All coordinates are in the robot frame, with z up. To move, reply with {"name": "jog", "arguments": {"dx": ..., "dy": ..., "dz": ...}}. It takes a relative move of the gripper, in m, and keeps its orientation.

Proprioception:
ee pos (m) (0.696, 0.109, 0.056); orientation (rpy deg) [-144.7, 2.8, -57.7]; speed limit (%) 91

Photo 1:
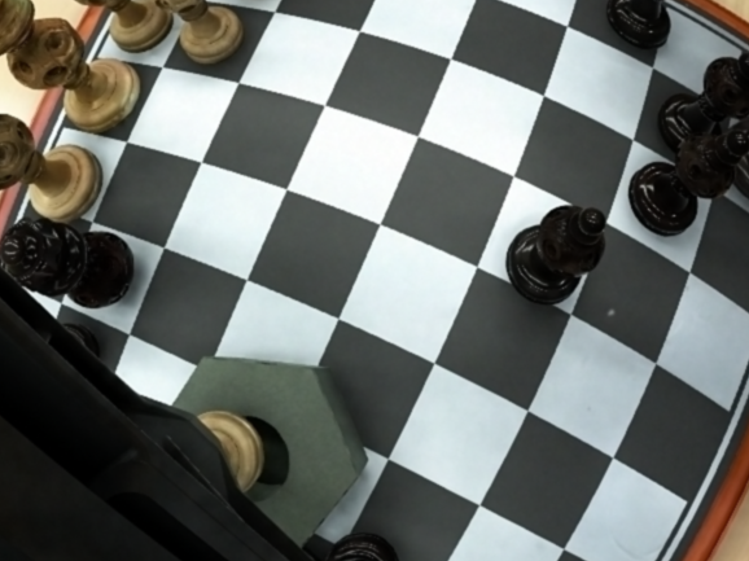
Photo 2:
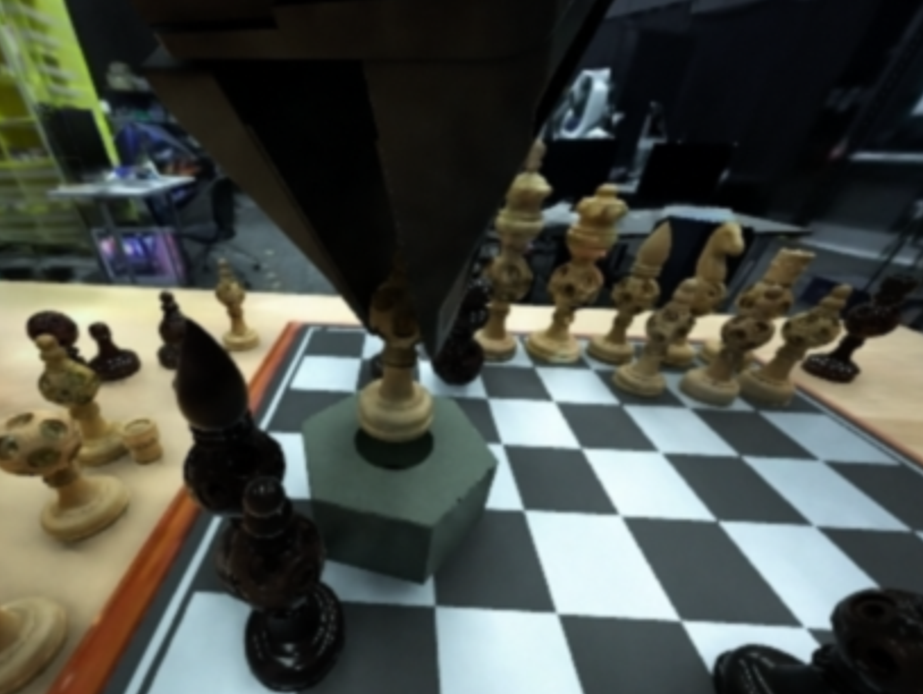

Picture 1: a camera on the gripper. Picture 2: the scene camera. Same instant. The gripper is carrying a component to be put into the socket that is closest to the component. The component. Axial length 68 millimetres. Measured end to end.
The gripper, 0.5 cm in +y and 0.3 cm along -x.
{"name": "jog", "arguments": {"dx": -0.003, "dy": 0.005, "dz": 0.000}}
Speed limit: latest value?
91%
